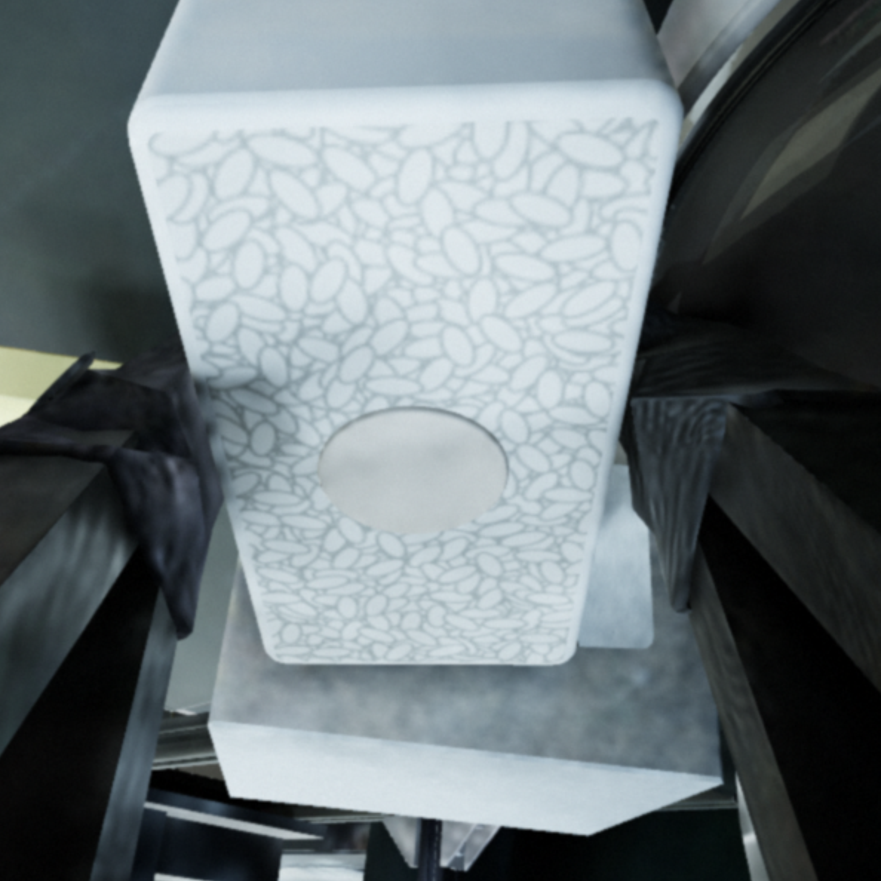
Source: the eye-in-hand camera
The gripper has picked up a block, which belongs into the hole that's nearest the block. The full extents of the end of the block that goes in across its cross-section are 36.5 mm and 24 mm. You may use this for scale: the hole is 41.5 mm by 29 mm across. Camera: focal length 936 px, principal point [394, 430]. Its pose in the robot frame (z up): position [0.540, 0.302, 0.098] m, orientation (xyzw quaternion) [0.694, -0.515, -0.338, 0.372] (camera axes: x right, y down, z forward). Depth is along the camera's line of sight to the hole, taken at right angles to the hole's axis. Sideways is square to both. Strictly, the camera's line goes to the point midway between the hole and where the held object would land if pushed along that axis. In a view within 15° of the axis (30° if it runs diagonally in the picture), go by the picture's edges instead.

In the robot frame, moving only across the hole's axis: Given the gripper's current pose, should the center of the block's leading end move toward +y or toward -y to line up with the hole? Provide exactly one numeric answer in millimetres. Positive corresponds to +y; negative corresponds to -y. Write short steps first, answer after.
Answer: Move to the right ≈ 7.7 mm, along [0.13, -0.93, 0.36]
Move away from the viewer ≈ 16.4 mm, along [0.05, -0.35, -0.93]
y: 7.7 × -0.93 + 16.4 × -0.35 = -12.9 mm
So: -12.9
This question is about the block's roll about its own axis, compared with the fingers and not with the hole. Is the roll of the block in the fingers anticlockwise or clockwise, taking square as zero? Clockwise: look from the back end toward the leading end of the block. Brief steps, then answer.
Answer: Across its leading end, its midline runs from [282, 587] to [562, 585]
Square in the fingers, that would run from [282, 591] to [561, 580]
So it's rolled about 2° clockwise
So: Clockwise
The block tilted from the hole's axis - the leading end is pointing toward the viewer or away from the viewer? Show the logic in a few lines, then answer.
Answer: Leading end at [421, 586]
50 mm back along its center line: [407, 262]
If it were straight, that would be at [504, 371]
The difference has a component of 74.0 px away from the viewer
At about 9.79 px/mm, that's 74.0 / 9.79 = 7.6 mm
Its back end leans asin(7.6 / 50) = 9° that way, so its leading end points toward the viewer
So: Toward
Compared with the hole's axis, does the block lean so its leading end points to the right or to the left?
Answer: Right
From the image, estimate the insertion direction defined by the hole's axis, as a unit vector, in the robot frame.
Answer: [-0.99, -0.14, 0.00]
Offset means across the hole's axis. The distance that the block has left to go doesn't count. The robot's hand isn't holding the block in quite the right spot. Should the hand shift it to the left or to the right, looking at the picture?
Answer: It should shift it to the right.
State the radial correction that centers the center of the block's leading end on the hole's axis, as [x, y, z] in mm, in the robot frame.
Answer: [1.8, -12.9, -12.6]
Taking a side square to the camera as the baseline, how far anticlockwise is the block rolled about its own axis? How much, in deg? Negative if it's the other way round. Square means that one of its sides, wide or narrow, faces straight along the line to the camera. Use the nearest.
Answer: -2
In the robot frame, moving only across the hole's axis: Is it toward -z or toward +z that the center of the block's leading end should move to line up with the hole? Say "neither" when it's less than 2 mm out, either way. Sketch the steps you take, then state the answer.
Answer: Move to the right ≈ 7.7 mm, along [0.13, -0.93, 0.36]
Move away from the viewer ≈ 16.4 mm, along [0.05, -0.35, -0.93]
z: 7.7 × 0.36 + 16.4 × -0.93 = -12.5 mm
So: -z
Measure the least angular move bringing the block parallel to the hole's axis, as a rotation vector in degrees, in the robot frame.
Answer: [2, -13, -10]
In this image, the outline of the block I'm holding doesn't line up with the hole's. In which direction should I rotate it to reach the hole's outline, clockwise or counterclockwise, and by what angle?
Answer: Clockwise, 3°.
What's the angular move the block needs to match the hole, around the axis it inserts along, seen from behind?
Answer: 3 degrees clockwise
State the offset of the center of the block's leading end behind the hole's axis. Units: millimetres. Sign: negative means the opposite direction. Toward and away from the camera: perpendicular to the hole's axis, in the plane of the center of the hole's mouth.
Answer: -16.4
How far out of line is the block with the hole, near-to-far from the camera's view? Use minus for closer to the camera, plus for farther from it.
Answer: -16.4 mm
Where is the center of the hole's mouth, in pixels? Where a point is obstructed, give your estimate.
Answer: [507, 539]
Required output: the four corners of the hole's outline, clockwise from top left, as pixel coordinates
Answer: [374, 433], [645, 468], [654, 656], [352, 620]
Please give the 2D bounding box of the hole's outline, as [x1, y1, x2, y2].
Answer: [352, 433, 654, 656]
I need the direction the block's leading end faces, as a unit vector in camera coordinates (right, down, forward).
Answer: [0.05, 0.68, 0.73]
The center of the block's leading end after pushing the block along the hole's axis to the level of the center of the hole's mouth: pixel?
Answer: [411, 613]
